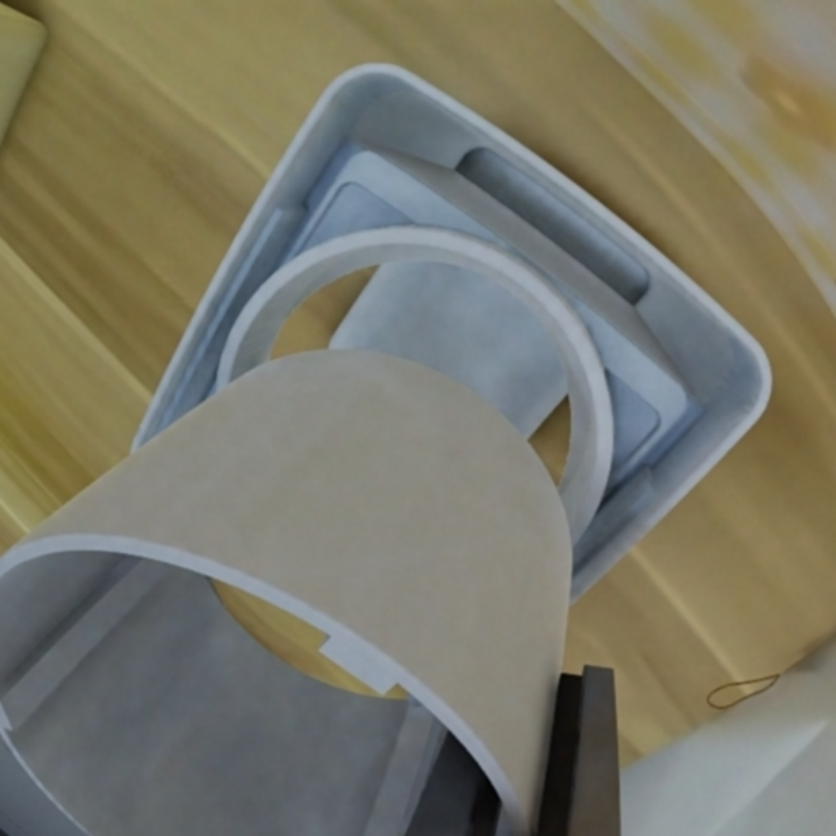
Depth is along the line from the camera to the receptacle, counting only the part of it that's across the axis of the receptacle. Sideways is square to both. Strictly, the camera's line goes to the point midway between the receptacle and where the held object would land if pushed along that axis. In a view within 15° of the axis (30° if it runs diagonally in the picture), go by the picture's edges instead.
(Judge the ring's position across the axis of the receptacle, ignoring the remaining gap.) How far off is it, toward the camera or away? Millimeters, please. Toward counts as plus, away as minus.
-22.1 mm
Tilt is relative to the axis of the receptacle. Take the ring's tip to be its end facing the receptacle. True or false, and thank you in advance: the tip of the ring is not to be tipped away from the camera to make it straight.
False
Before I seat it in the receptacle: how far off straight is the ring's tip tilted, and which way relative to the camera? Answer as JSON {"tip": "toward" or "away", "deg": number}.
{"tip": "toward", "deg": 4}
